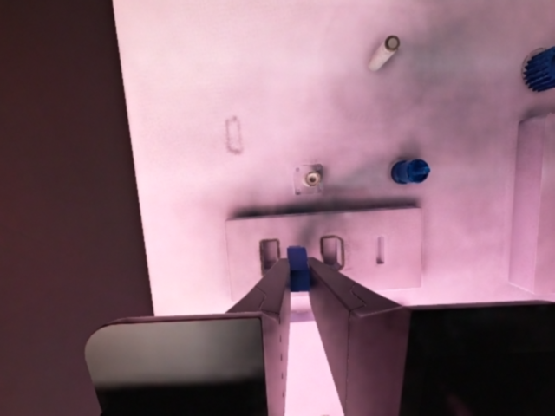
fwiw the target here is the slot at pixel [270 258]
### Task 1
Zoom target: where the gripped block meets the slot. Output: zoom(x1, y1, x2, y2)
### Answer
zoom(240, 200, 350, 310)
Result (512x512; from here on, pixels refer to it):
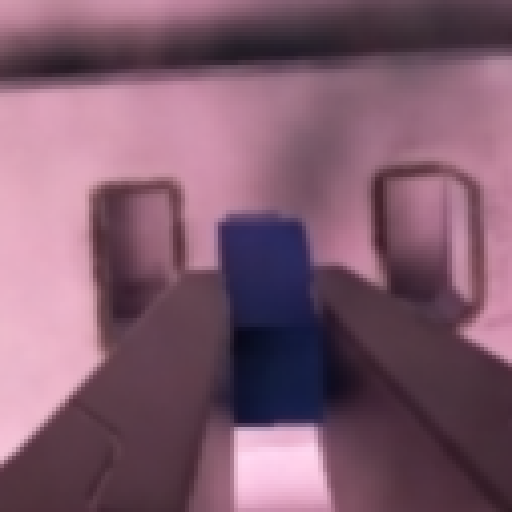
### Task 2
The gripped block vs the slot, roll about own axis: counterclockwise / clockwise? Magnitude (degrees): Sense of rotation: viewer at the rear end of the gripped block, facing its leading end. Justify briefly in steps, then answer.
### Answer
Across its leading end, its midline runs from (226, 288) to (281, 286)
Matched to the slot, that would run from (226, 288) to (281, 285)
So it's rolled about 2° clockwise
Answer: 2 degrees clockwise
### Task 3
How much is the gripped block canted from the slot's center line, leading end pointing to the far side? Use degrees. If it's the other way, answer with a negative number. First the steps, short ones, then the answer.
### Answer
If it were straight, the gripped block would be seen about 21° from end-on
It's seen about 18° from end-on
Its rear end leans 21 - 18 = 3° to the near side, so its leading end points to the far side
Answer: 3
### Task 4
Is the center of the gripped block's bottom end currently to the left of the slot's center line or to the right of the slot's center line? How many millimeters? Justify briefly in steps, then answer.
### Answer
Leading end at (253, 287), slot at (140, 271)
Gap along the axis ≈ 7.4 mm
Pushed straight in, it lands at (247, 266)
Its miss has a component of 105.9 px right
Scale that way ≈ 7.9 px/mm
Offset = 105.9 / 7.9 = 13.4 mm
Answer: 13.4 mm right
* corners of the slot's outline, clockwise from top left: (100, 194), (170, 189), (180, 348), (111, 353)
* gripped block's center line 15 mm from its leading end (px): (265, 332)
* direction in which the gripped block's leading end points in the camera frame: [0.00, -0.07, 1.00]
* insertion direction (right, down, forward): [-0.04, -0.11, 0.99]
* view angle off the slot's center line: 19 degrees
